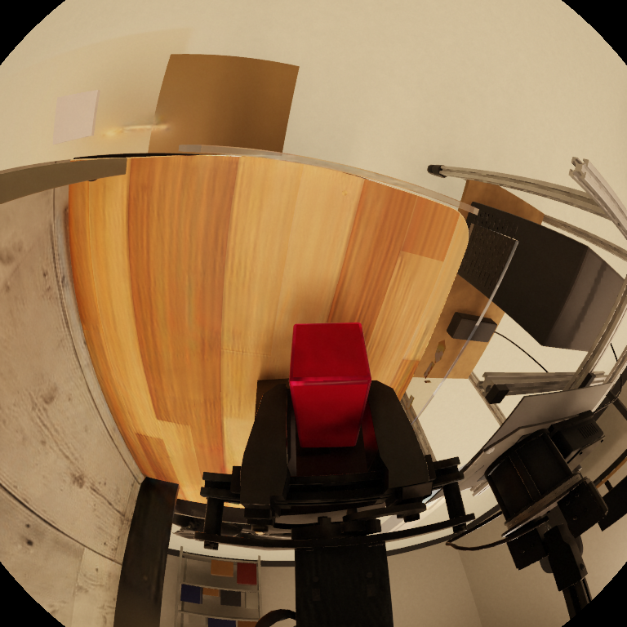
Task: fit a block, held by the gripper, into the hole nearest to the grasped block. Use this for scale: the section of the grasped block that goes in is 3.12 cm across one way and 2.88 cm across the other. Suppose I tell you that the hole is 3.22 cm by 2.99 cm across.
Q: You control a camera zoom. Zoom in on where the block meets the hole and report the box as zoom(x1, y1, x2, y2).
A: zoom(180, 280, 420, 520)
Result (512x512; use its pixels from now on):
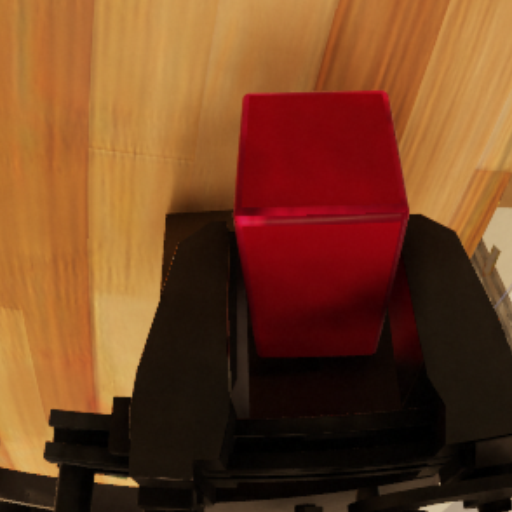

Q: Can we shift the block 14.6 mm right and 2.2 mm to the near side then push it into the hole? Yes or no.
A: No. That move goes the wrong way. Swing the block's back end 10° to the far side, pivoting on its leading end. Roll it 6° counterclockwise, as seen from its back end. Move the block 14.6 mm left and 2.2 mm to the near side. Then guide it straight in.

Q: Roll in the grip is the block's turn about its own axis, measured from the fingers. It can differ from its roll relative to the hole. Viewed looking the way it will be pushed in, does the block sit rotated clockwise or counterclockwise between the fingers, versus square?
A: clockwise

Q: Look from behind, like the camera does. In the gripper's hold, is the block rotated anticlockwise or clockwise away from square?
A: It's rotated clockwise by 2 degrees.
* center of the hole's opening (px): (259, 323)
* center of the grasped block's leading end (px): (315, 303)
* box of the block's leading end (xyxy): [257, 251, 376, 359]
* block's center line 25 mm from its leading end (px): (316, 253)
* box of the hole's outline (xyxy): [201, 272, 325, 379]
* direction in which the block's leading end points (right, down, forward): [0.03, 0.76, 0.65]
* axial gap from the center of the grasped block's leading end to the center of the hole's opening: 5.1 mm
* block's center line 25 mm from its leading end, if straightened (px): (317, 238)
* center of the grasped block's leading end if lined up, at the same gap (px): (258, 312)
